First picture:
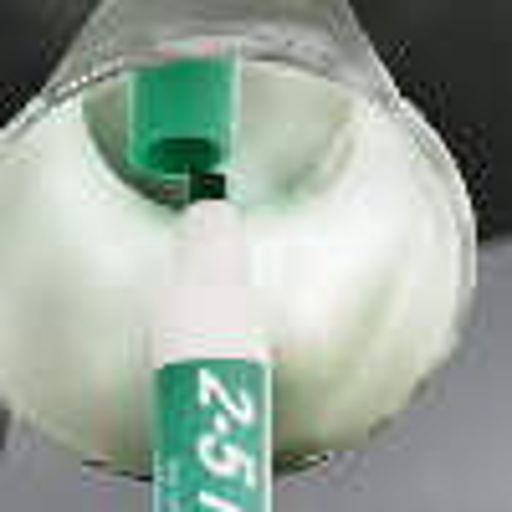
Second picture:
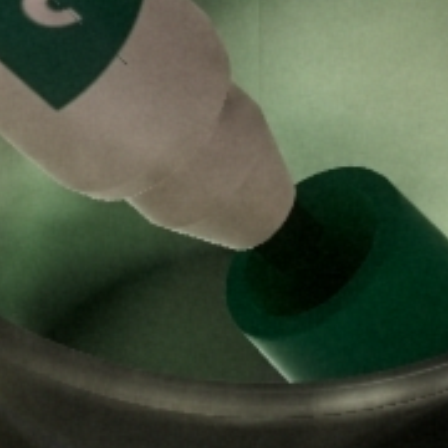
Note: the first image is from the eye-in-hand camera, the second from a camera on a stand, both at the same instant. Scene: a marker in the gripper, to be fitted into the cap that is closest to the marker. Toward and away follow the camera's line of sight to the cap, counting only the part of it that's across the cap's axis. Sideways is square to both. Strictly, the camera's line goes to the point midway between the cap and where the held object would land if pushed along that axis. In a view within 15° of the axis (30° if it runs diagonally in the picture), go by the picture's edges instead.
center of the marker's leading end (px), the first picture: (205, 166)
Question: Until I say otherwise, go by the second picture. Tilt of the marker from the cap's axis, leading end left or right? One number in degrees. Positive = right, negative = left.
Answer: +3.4
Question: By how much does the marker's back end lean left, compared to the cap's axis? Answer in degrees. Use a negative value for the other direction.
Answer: +3.4
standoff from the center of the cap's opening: 4 mm
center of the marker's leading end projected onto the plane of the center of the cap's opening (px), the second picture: (340, 281)
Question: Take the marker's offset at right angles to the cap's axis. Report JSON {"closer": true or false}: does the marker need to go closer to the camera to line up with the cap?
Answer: {"closer": false}
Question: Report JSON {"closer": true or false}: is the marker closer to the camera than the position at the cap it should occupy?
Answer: {"closer": true}
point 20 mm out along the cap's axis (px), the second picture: (164, 100)
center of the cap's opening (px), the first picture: (180, 155)
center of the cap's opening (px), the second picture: (310, 250)
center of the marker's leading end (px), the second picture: (312, 252)
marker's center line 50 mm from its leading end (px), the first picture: (206, 499)
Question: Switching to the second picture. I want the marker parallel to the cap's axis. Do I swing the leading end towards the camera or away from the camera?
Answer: away
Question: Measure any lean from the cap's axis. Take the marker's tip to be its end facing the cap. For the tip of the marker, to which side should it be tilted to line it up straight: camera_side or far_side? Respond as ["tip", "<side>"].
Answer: ["tip", "far_side"]
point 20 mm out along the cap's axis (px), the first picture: (178, 281)
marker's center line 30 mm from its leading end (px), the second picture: (63, 31)
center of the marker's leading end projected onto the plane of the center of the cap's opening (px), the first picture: (205, 141)
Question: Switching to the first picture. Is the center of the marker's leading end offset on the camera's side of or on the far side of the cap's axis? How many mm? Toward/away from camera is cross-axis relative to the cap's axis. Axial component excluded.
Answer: camera's side, 4 mm
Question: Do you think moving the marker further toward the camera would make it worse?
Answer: Yes
